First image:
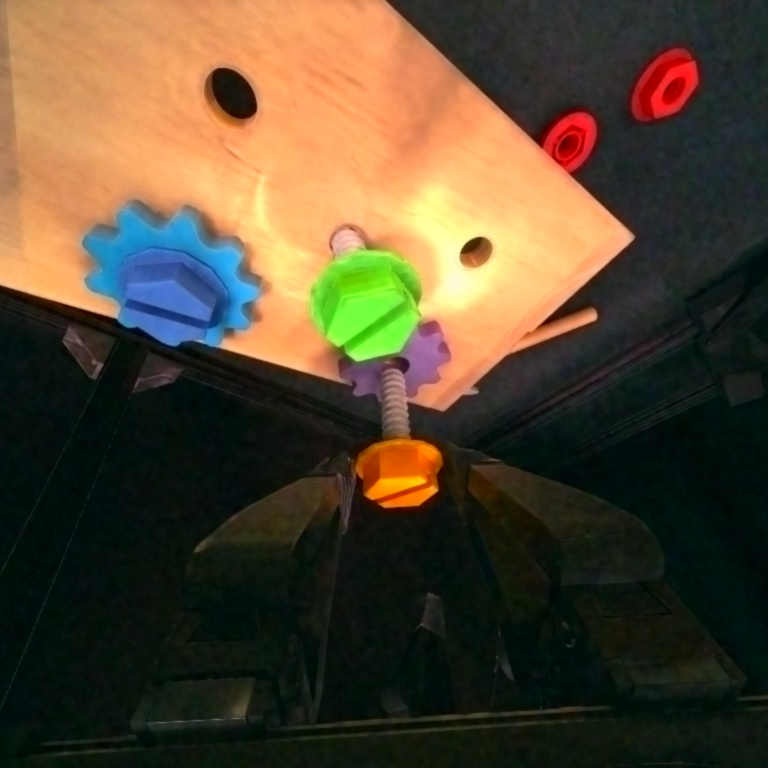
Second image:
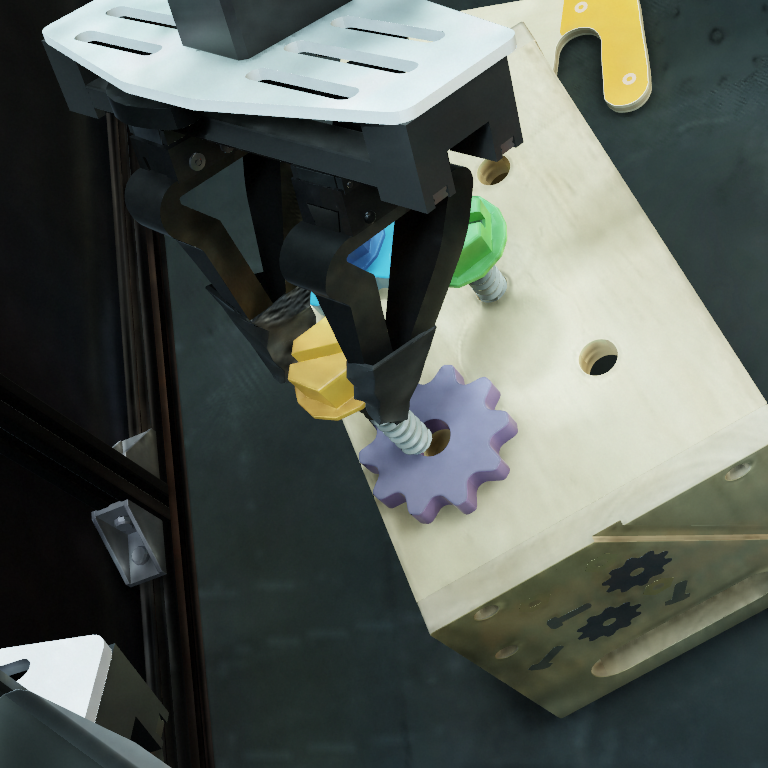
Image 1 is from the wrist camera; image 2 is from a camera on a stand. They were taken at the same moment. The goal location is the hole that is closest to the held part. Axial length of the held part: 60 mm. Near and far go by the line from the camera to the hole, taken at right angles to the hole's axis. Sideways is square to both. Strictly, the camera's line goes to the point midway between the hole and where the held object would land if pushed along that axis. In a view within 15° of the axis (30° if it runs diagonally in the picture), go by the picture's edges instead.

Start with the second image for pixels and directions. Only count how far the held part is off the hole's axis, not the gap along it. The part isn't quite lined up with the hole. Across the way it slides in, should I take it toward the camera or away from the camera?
toward

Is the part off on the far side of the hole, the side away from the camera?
Yes

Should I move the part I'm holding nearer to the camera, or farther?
I should move it nearer.

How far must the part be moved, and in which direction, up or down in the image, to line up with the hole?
4 mm up

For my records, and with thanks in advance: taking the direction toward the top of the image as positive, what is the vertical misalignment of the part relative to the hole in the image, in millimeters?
-4 mm

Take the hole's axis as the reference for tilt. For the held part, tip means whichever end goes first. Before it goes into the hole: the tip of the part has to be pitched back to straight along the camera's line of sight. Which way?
Away from the lens
